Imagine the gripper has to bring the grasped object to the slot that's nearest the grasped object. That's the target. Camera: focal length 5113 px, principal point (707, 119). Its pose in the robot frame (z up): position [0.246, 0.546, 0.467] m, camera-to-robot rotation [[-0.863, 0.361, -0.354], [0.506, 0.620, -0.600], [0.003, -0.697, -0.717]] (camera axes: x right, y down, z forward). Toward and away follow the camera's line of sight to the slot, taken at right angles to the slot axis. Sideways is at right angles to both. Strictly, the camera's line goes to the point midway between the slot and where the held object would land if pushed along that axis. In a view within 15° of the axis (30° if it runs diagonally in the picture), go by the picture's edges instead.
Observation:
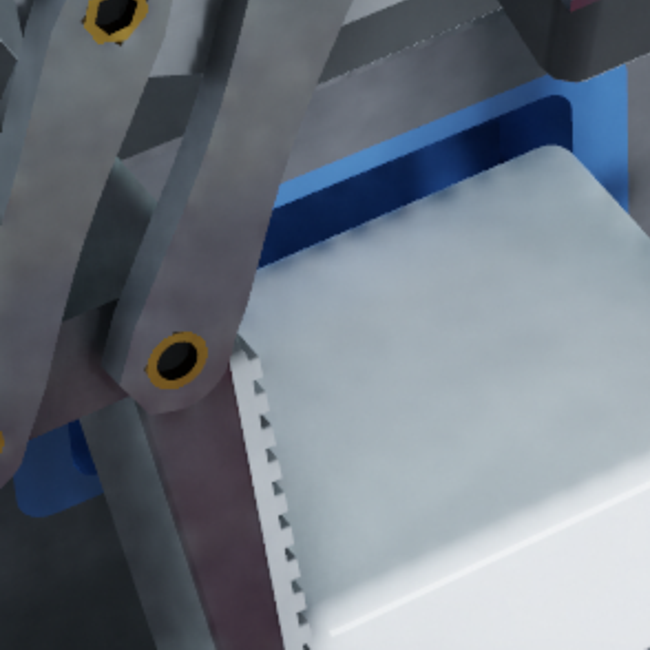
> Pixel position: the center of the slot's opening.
(323, 284)
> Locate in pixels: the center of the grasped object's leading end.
(333, 318)
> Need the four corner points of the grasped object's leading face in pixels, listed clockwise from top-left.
(78, 336), (556, 130), (572, 300), (108, 507)
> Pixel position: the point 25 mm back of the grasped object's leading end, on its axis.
(447, 456)
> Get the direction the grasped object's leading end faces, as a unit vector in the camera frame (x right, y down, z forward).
[-0.52, -0.54, 0.66]
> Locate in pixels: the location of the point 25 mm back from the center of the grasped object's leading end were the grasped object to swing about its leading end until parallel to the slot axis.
(445, 473)
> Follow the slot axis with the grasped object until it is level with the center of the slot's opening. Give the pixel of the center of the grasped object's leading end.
(323, 304)
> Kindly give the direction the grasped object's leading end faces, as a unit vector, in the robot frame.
[0.02, -1.00, -0.10]
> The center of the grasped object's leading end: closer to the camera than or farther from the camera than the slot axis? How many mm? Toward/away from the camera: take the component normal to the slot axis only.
2.7 mm farther
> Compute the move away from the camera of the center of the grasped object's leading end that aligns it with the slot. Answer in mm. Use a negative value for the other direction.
-2.7
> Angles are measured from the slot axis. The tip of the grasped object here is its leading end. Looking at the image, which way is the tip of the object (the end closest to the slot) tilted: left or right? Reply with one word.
left
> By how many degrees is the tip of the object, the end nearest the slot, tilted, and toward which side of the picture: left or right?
2.8° to the left
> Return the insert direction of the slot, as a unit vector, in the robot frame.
[0.00, -1.00, 0.00]
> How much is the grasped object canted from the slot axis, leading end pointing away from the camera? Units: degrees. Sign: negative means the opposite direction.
4.9
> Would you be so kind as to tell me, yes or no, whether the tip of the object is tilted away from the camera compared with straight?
Yes
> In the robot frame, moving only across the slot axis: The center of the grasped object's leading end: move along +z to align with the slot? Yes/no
Yes
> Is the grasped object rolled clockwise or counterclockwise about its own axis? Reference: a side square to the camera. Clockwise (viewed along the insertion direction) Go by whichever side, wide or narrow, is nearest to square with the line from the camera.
Clockwise
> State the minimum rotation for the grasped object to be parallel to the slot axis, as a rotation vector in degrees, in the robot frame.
[-6, 0, -1]
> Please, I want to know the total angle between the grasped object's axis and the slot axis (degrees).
5.7
